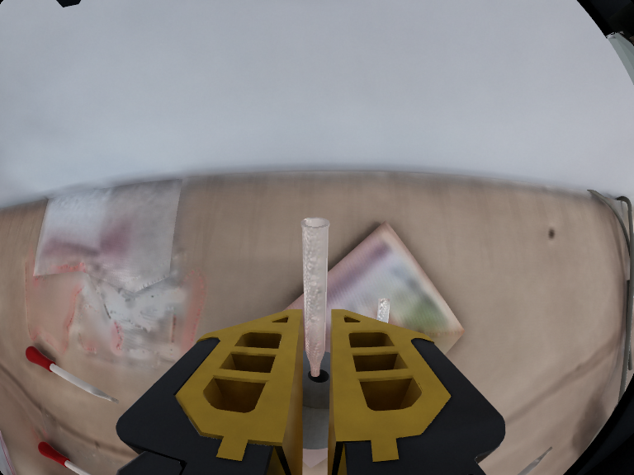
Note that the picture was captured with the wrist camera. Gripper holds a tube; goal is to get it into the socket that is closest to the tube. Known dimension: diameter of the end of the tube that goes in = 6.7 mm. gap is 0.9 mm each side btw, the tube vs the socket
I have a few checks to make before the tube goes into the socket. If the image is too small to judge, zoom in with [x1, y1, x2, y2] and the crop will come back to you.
[240, 310, 360, 430]
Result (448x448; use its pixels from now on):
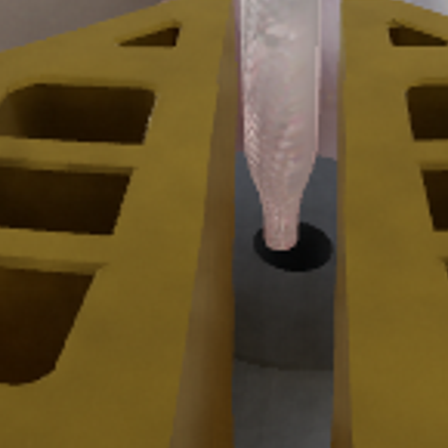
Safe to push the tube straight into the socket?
Not yet. Swing the tube's back end 5.0 degrees to the right and 13.8 degrees further from the camera, pivoting on its leading end. Move the tube 0.0014 m to the right and 0.0018 m further from the camera. Then slide it straight in.
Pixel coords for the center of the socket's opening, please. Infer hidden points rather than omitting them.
[293, 245]
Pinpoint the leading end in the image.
[281, 237]
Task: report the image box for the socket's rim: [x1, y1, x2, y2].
[252, 220, 333, 271]
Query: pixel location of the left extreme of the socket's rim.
[252, 239]
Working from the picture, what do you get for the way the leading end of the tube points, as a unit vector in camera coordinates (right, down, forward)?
[0.00, 0.90, 0.43]
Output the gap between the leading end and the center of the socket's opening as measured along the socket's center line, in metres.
0.0024
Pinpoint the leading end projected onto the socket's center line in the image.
[295, 228]
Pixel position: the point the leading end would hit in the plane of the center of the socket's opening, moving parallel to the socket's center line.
[278, 254]
